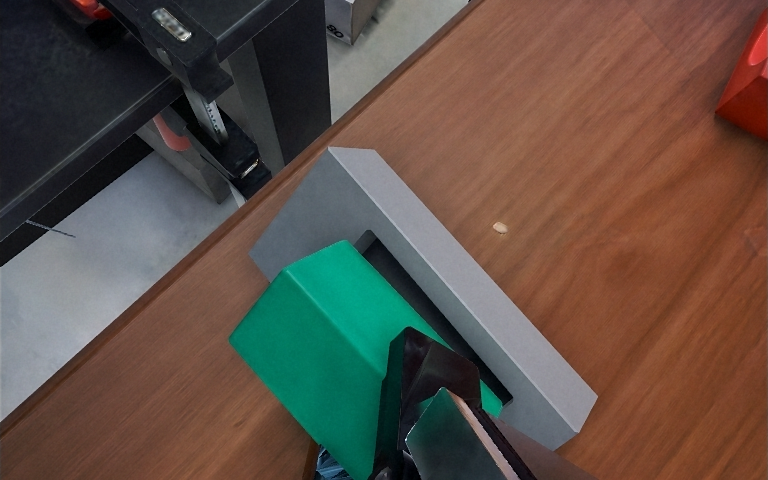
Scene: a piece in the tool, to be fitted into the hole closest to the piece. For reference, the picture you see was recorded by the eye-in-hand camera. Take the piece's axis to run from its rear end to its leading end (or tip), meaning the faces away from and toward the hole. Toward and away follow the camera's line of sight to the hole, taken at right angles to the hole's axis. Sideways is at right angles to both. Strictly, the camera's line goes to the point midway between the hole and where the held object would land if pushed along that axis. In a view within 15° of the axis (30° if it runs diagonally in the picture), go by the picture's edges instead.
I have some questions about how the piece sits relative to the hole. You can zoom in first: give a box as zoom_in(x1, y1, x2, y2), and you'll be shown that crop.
zoom_in(160, 20, 620, 480)
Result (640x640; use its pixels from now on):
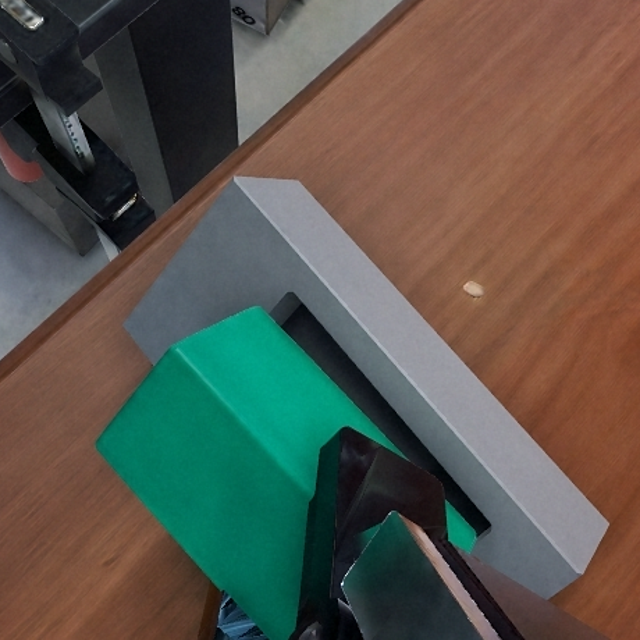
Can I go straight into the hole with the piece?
Not yet. Swing the piece's rear end 8 degrees toward the top of the picture, pivoting on its leading end. Then slide it straight in.
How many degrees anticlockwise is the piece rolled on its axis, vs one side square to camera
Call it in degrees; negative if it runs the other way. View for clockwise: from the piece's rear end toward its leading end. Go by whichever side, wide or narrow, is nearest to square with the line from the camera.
+1
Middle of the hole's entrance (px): (340, 447)
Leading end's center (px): (322, 458)
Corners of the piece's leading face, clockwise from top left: (258, 300), (482, 534), (384, 612), (182, 392)
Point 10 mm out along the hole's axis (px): (315, 461)
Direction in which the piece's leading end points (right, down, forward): [0.43, -0.22, 0.88]
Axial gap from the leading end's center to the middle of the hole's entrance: 7 mm
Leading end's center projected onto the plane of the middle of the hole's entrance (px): (339, 448)
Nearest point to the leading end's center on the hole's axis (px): (322, 457)
